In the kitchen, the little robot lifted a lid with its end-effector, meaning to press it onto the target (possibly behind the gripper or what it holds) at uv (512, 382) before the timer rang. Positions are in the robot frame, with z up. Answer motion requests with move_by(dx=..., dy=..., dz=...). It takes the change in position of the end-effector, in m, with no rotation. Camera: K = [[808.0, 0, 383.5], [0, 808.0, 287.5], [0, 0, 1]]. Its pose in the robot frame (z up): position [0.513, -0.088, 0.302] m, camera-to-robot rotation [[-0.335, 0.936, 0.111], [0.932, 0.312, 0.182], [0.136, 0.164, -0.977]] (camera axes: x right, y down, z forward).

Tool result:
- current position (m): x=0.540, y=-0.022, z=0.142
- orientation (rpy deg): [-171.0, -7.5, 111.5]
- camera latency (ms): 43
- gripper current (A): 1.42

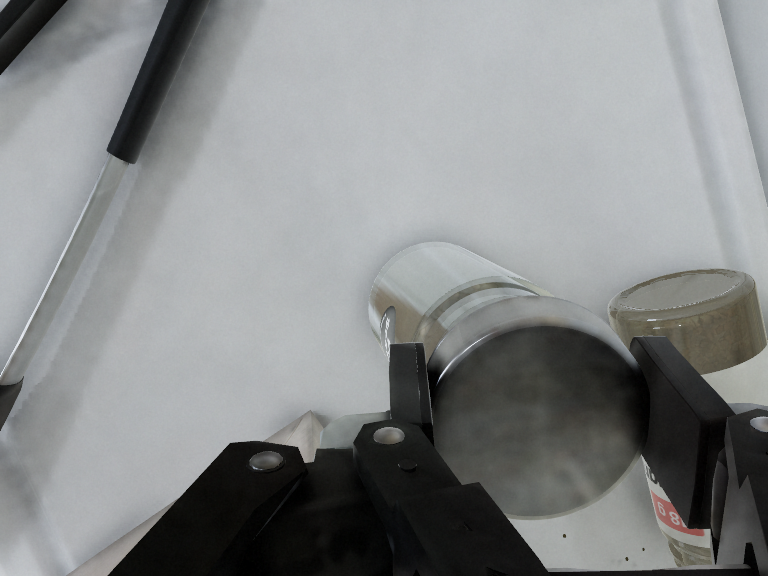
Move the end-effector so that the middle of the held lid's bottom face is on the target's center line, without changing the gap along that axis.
move_by(dx=0.000, dy=0.000, dz=0.000)
